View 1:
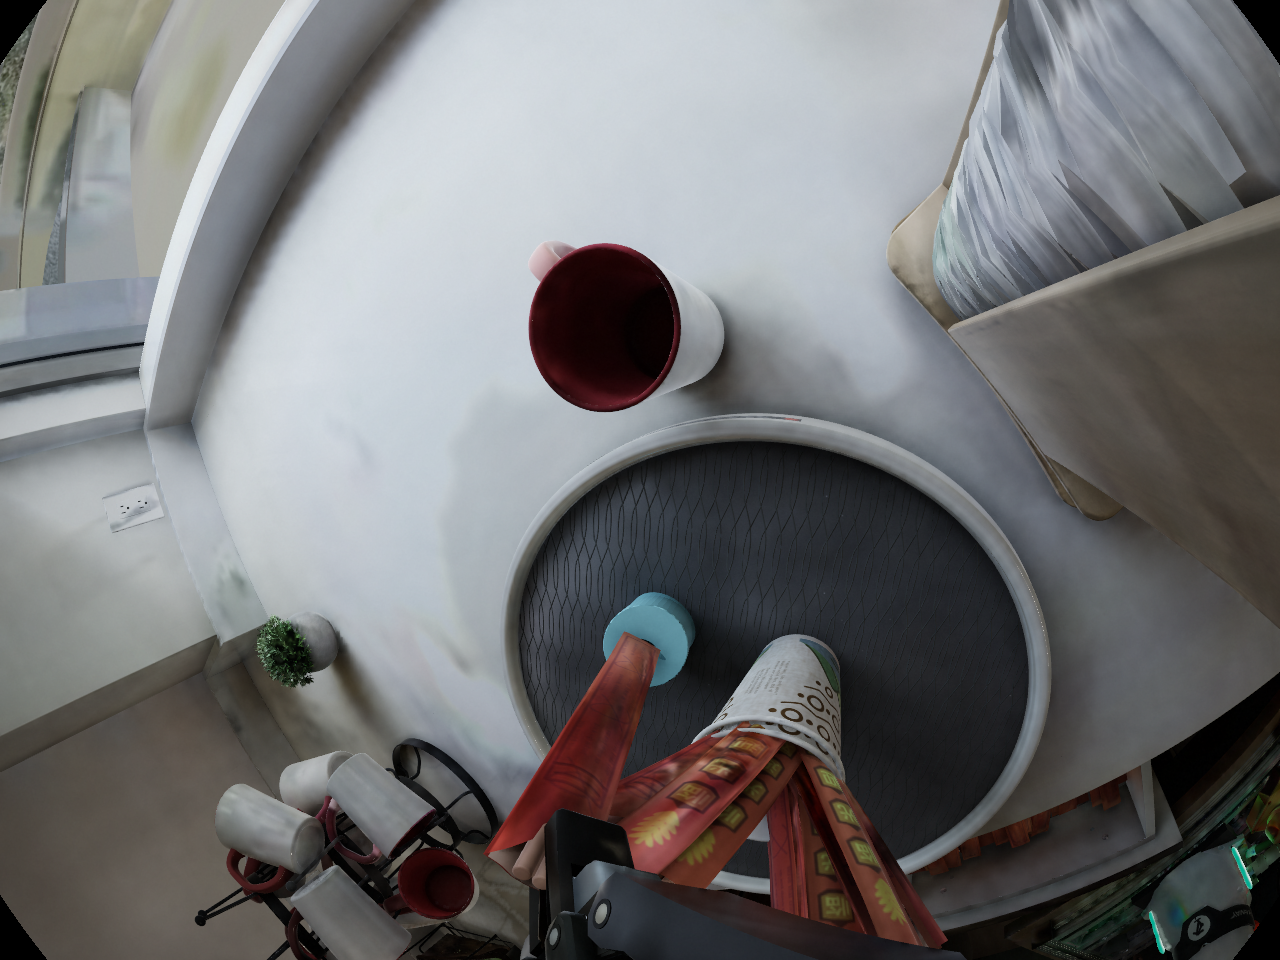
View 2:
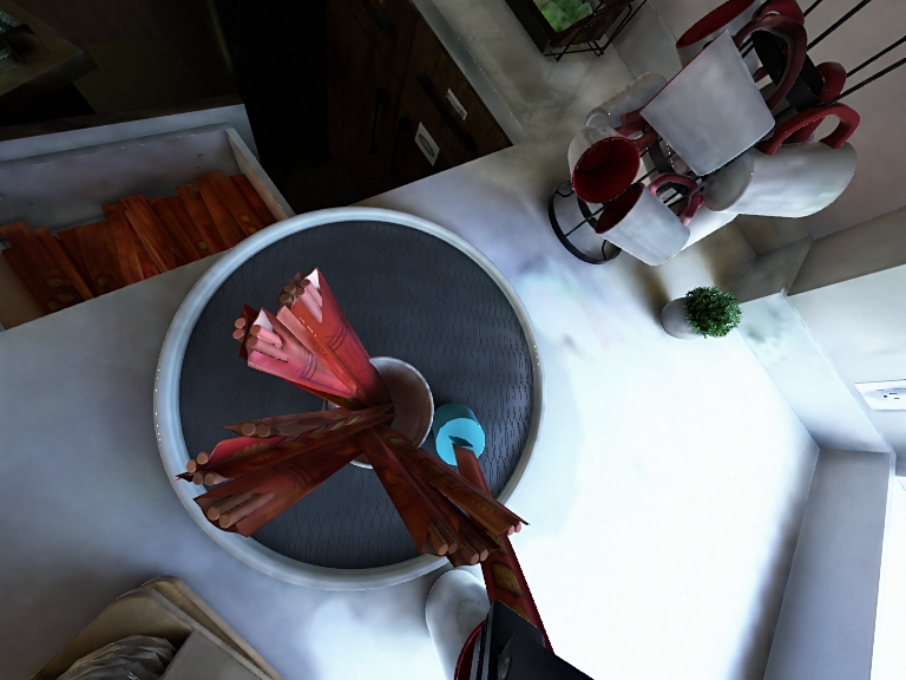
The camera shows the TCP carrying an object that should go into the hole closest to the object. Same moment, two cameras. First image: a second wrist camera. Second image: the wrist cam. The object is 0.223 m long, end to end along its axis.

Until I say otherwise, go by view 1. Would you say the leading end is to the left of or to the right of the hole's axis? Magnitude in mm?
1.4 mm left
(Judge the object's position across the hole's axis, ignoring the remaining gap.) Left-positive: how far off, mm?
1.4 mm
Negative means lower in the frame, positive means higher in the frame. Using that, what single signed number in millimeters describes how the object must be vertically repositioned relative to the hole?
-4.5 mm
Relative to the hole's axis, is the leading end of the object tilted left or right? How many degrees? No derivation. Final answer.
1° left
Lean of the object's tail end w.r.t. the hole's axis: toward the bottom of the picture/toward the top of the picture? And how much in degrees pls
5° down
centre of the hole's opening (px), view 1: (645,646)
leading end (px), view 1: (642,640)
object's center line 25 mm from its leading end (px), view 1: (637,651)
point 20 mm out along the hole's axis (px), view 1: (640,653)
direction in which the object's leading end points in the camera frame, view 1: [0.12, 0.03, 0.99]
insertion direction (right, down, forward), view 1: [0.15, 0.11, 0.98]
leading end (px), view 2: (462,446)
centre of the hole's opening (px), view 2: (460,442)
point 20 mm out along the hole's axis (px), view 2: (463,450)
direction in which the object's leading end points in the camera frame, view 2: [-0.09, -0.02, 1.00]
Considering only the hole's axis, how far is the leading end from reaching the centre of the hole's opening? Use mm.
Can't tell exactly at this size: roughly 0 to 20 mm. A closer look would settle it.
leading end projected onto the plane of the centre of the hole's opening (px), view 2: (462,445)
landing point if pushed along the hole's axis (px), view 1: (643,639)
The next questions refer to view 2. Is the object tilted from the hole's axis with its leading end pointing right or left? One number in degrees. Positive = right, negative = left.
0
